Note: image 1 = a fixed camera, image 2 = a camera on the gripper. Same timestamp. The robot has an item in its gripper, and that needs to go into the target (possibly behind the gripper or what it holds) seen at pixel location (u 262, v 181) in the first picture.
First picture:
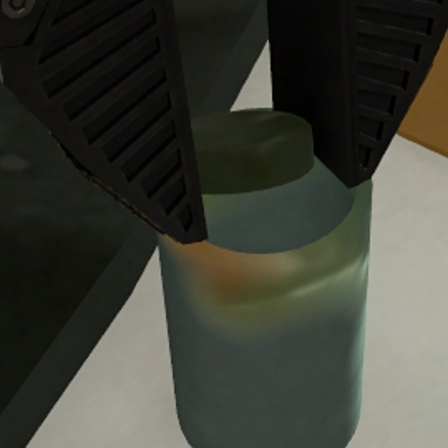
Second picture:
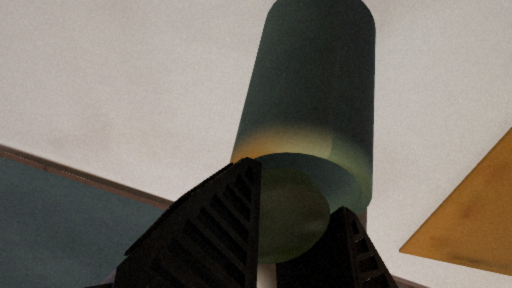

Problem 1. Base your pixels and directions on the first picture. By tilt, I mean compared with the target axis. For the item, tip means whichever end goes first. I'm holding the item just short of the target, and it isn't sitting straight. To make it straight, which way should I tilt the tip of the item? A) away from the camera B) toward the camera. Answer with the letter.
A
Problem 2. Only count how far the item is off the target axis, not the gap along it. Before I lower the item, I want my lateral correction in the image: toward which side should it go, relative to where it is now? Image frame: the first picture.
The right.
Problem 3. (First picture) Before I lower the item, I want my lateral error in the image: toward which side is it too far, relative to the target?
The left.
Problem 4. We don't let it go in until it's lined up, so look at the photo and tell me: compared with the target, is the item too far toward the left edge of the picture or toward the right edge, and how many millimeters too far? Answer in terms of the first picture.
Toward the left edge, 4 mm
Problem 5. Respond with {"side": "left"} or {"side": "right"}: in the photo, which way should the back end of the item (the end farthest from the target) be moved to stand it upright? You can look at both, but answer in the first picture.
{"side": "right"}
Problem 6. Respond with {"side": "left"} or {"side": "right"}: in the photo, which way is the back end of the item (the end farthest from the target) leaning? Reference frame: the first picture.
{"side": "left"}
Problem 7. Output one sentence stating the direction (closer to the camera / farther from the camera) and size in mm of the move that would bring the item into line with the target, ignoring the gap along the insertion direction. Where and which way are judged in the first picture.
Move it 4 mm farther from the camera.
